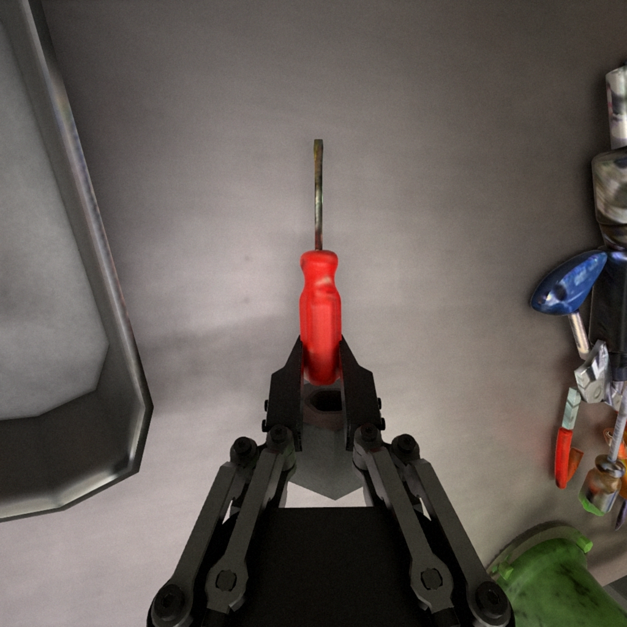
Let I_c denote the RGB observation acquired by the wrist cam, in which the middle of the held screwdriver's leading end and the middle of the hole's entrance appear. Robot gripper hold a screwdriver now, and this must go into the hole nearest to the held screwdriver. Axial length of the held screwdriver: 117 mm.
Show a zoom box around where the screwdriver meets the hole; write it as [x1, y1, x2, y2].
[180, 230, 390, 440]
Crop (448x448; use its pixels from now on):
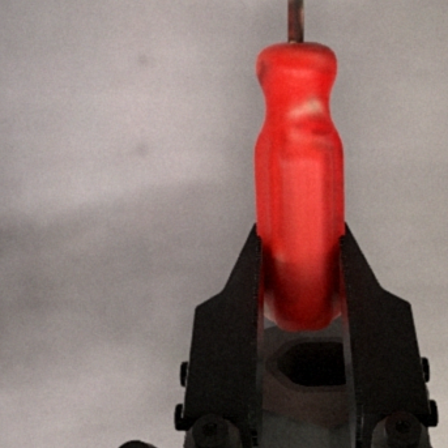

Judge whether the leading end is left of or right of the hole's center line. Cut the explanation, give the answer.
Left

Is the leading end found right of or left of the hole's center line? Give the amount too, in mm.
Left, 4.2 mm

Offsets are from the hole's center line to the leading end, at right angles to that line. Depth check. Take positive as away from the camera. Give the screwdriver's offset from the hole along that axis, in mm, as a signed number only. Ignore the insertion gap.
+5.6

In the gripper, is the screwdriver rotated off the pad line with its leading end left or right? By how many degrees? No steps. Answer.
0 degrees

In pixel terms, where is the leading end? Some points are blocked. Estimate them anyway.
(303, 320)

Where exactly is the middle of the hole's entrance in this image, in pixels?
(321, 362)

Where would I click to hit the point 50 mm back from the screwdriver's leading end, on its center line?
(298, 123)

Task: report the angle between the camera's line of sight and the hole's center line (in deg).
60 degrees

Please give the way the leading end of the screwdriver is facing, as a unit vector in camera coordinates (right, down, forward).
[0.03, 0.96, 0.27]

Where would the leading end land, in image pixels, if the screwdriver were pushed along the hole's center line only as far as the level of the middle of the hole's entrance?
(304, 351)
